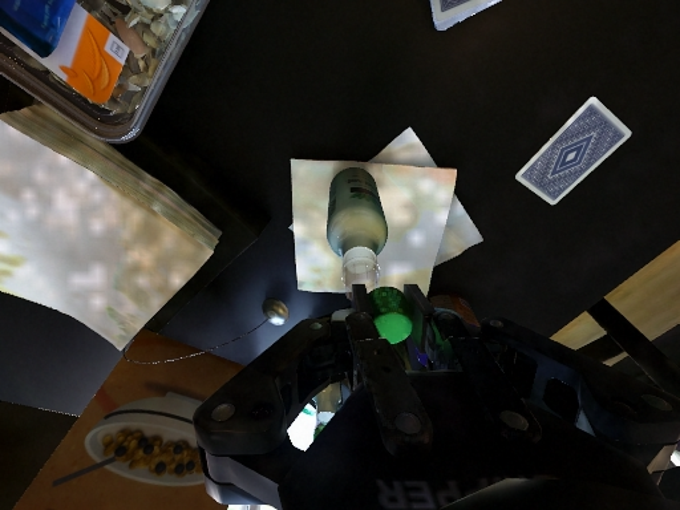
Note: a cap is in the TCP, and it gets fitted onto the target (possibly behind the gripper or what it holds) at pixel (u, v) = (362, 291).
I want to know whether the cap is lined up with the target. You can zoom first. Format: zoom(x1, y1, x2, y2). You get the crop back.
zoom(320, 240, 460, 380)
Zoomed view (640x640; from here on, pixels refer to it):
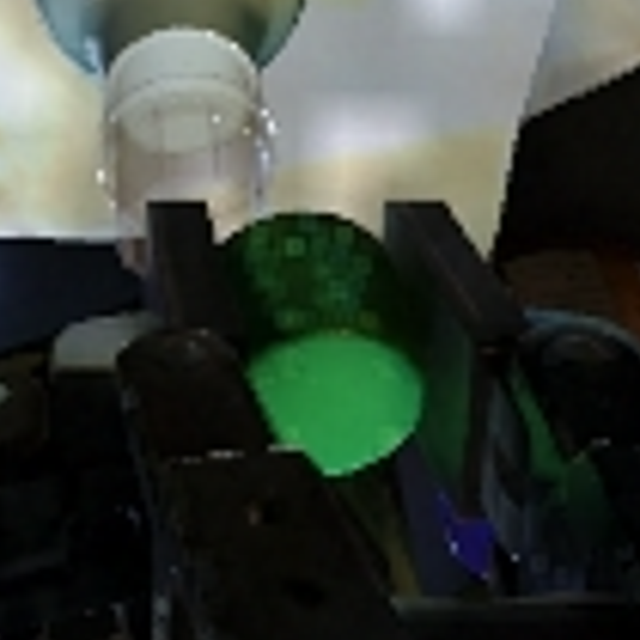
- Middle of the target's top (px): (195, 235)
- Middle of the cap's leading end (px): (291, 289)
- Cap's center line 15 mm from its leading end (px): (315, 376)
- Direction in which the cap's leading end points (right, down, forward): [-0.06, -0.53, 0.85]
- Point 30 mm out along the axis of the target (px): (211, 417)
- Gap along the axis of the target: 9 mm
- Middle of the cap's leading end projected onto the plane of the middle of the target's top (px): (283, 241)
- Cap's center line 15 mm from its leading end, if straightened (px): (307, 381)
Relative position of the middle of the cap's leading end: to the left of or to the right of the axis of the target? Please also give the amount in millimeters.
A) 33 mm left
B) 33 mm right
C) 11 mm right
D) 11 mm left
C
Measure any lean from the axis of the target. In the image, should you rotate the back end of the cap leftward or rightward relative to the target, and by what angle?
Leftward, 3.9°
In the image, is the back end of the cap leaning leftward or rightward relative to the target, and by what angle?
Rightward, 3.9°
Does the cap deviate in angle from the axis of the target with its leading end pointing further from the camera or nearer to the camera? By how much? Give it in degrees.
Further, 2.0°
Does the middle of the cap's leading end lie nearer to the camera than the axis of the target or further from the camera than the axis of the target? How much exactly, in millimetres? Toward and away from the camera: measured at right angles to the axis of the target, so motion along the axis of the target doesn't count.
Further, 3 mm
